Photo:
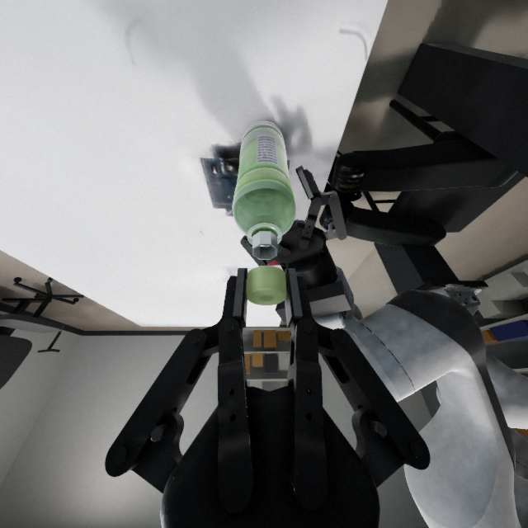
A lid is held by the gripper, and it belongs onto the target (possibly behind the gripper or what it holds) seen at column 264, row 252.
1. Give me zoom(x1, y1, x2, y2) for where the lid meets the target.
zoom(210, 180, 330, 300)
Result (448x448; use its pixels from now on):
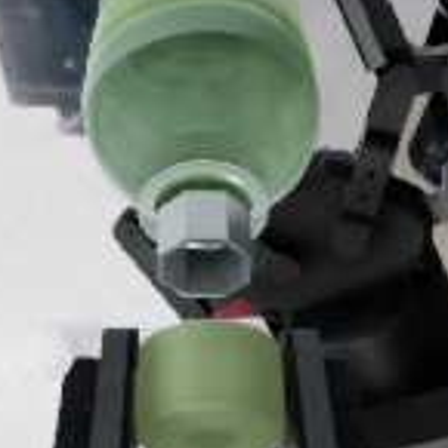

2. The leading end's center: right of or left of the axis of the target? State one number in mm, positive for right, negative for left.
+0.8

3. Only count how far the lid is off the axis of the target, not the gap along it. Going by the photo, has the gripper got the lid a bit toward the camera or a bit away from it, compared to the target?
A bit toward the camera, 6.7 mm.

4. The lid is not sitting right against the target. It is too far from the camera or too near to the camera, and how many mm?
Too near to the camera, by 6.7 mm.

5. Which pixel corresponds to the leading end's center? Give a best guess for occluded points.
(209, 358)

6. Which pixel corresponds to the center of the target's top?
(204, 269)

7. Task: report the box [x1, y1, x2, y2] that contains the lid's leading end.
[137, 319, 281, 392]

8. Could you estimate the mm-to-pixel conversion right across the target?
4.3

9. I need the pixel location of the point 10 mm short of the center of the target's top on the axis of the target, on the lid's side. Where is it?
(204, 304)

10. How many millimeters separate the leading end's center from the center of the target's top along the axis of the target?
28.6 mm

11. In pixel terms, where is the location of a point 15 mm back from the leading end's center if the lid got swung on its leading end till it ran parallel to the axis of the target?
(210, 426)
